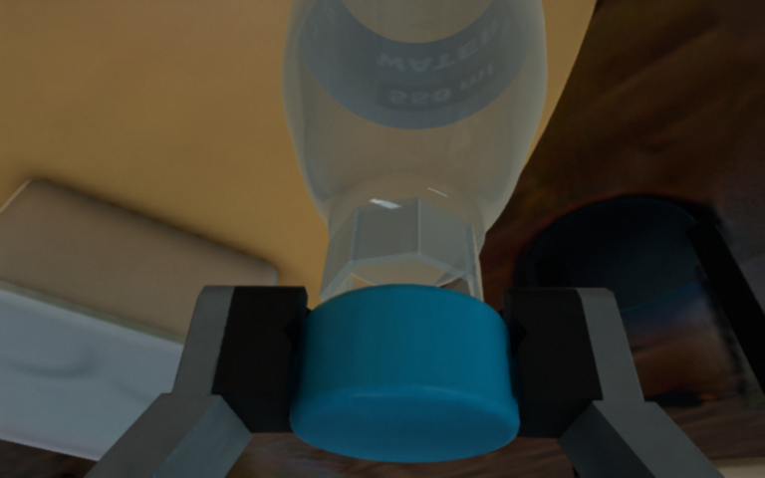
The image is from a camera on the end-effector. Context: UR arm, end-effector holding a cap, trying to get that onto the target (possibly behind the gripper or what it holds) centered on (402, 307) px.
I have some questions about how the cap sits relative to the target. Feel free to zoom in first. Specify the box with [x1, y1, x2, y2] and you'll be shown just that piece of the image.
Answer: [280, 188, 570, 478]
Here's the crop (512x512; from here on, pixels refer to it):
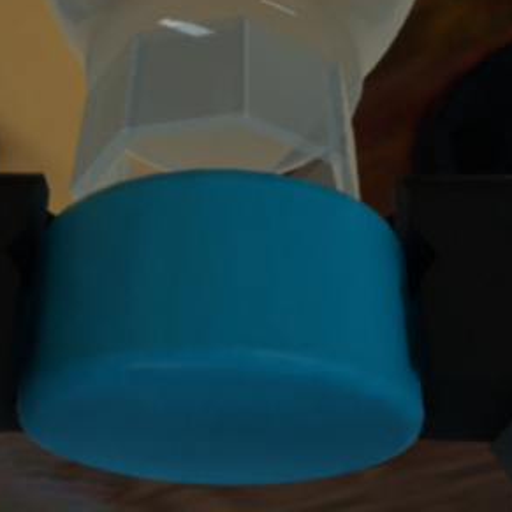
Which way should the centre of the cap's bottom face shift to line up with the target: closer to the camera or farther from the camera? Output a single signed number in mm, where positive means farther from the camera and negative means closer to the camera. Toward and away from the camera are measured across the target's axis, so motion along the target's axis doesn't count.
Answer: -2.2
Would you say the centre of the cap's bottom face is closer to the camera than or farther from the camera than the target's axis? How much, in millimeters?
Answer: Farther, 2.2 mm
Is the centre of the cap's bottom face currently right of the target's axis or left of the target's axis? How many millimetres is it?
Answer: Right, 0.4 mm
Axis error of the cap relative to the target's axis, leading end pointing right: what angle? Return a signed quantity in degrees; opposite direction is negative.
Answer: -1
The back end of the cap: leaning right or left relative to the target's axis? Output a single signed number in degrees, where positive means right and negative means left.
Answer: +1
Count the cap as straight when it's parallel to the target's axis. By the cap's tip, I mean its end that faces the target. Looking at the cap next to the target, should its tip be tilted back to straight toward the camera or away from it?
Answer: Its tip should be tilted back away from the camera.
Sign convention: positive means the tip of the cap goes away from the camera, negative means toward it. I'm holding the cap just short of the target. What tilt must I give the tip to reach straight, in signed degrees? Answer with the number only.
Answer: 7
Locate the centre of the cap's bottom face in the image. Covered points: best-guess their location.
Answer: [219, 258]
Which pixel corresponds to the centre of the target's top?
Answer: [216, 210]
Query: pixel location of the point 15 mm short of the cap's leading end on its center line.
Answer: [217, 437]
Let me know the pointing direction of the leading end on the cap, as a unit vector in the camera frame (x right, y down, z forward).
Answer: [0.03, -0.80, 0.60]
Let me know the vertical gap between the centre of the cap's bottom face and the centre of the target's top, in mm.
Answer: 3.4 mm
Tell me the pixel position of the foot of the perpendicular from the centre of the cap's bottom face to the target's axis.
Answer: [215, 243]
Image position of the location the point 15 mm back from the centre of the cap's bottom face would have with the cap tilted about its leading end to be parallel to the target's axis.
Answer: [213, 428]
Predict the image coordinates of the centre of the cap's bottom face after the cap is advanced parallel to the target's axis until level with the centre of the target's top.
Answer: [220, 225]
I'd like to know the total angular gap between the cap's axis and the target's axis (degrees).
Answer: 7°
